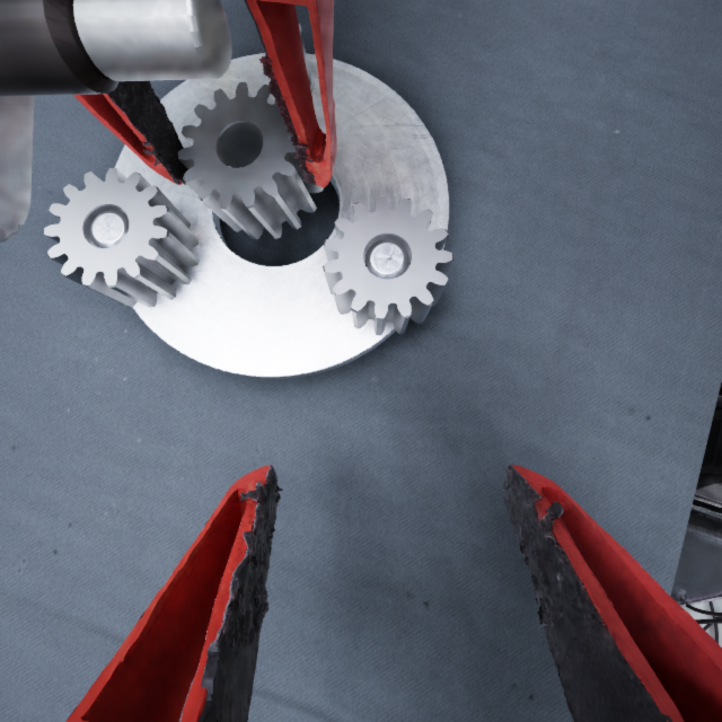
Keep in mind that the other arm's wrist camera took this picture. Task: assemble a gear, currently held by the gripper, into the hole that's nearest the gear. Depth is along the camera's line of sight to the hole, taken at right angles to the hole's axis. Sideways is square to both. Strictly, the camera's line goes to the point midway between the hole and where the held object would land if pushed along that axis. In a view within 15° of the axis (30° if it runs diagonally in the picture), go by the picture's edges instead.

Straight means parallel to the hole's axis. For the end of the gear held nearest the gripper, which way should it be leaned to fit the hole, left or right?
right

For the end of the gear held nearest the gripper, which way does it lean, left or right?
left

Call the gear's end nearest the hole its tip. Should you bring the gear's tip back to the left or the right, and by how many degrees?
The left, 7°

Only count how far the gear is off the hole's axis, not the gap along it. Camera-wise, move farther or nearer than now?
Nearer
